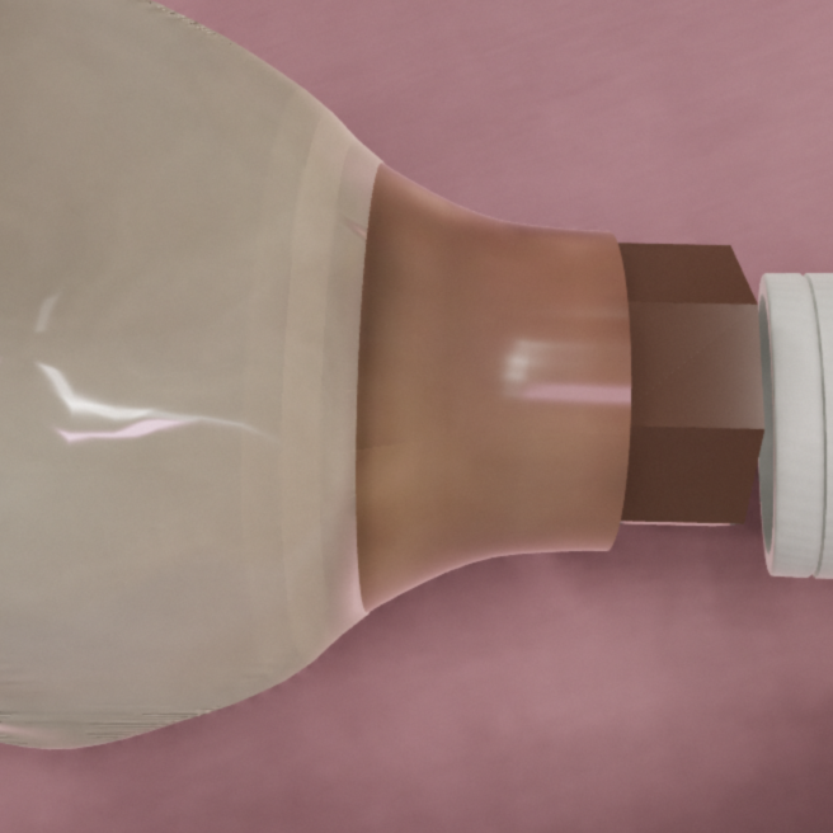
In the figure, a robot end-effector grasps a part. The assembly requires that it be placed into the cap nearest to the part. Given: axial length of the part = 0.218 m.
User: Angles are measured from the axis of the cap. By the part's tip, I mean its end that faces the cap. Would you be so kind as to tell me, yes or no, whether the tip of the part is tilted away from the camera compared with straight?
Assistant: Yes

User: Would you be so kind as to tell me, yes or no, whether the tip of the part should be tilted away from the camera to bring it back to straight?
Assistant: No

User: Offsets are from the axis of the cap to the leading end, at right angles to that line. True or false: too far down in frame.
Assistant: False

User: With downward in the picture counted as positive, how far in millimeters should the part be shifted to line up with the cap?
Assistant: +3.1 mm

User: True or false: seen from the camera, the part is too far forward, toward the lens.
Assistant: True
